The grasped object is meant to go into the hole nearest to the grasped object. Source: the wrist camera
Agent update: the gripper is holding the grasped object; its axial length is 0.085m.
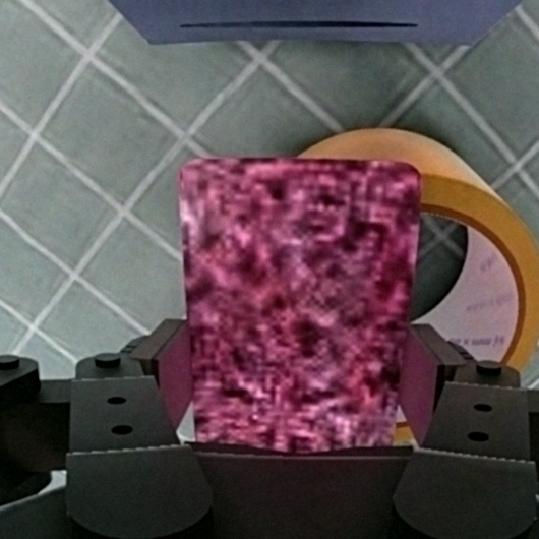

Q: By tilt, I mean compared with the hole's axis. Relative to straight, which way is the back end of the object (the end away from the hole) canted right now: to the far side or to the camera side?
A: Far side
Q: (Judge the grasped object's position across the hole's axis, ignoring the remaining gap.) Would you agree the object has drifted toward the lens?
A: Yes
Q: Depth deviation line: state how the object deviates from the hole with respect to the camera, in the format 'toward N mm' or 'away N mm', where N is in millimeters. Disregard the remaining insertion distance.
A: toward 3 mm
